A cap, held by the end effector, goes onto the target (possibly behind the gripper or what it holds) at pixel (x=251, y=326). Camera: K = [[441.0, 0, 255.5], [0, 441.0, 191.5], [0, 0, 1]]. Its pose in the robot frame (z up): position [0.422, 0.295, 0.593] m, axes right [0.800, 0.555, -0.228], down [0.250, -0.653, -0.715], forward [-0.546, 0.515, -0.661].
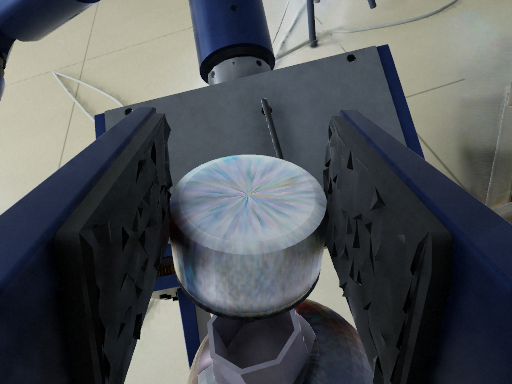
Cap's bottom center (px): [248, 259]
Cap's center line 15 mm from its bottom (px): [247, 207]
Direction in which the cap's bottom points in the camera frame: [0.00, 0.78, 0.62]
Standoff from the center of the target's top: 30.6 mm
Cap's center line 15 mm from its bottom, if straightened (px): [229, 212]
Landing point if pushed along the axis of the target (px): [275, 329]
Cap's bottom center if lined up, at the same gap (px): [220, 256]

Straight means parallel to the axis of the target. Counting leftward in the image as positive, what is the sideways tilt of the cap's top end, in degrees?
-14°

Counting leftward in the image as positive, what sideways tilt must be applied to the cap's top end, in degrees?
14°

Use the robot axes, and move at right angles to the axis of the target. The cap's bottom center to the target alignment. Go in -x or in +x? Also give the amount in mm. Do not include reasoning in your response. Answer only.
-x, 6.5 mm

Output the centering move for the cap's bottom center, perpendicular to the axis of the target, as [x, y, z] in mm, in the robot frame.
[-6.5, -2.2, 0.0]

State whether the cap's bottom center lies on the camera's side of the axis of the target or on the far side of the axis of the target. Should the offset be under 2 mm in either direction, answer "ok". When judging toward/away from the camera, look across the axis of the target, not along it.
Camera's side

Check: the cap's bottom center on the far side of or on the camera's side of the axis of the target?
Camera's side

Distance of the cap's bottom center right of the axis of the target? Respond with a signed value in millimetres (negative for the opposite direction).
+5.5

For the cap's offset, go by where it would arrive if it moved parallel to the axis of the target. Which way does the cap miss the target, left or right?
right

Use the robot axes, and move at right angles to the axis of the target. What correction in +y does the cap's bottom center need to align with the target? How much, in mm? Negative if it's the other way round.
-2.2

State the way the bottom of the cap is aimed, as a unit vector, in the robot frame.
[-0.15, -0.19, -0.97]
